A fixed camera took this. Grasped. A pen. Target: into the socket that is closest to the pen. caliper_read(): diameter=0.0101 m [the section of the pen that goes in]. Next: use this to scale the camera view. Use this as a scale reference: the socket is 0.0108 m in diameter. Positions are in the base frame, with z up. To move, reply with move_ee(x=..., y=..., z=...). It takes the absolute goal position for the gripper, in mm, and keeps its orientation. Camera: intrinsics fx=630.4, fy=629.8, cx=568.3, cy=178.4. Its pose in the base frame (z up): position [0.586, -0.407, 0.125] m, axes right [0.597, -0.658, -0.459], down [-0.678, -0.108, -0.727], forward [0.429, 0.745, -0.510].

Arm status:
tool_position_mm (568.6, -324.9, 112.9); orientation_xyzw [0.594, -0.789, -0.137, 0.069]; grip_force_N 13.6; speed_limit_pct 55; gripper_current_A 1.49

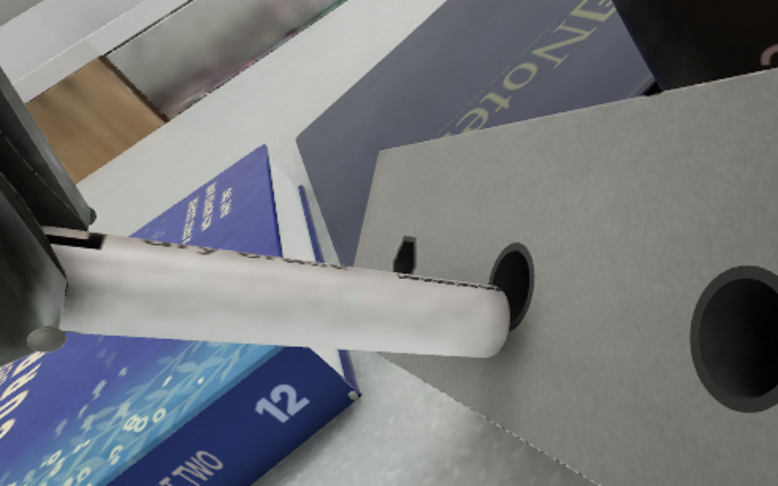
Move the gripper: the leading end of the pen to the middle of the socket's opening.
move_ee(x=574.1, y=-323.7, z=114.0)
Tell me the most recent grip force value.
13.6 N
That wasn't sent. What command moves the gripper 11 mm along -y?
move_ee(x=568.6, y=-335.9, z=112.9)
